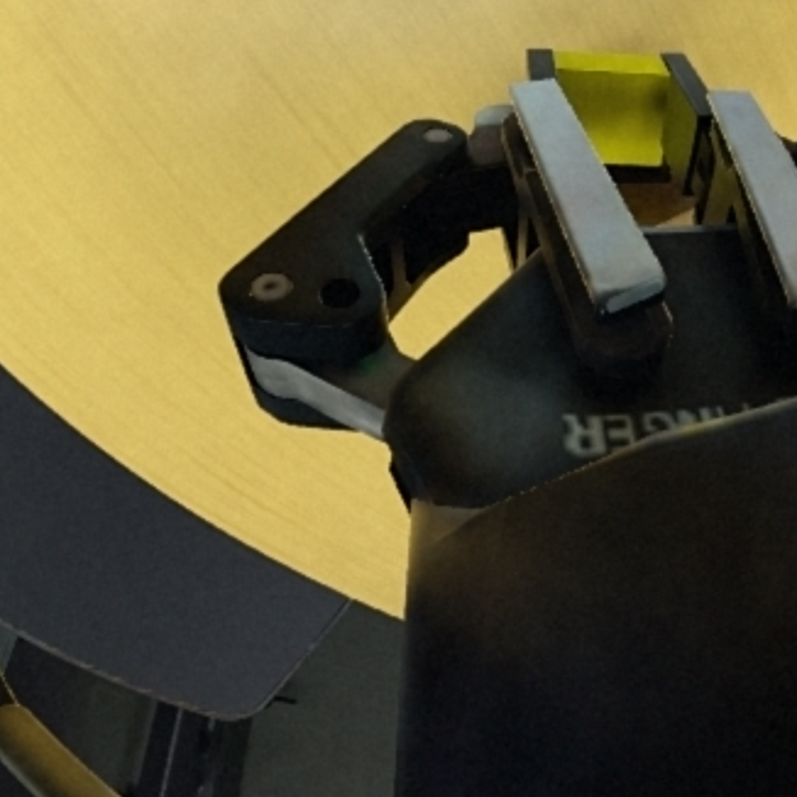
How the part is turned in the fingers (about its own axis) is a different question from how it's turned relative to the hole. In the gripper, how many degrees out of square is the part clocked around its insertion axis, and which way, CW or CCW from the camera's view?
6° CW
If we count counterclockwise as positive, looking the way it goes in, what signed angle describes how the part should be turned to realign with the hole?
6°
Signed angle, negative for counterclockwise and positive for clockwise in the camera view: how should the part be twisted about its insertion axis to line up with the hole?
-6°
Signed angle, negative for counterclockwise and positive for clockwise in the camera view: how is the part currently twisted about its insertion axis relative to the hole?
6°
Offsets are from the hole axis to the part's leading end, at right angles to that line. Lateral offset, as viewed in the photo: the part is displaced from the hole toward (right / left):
Left
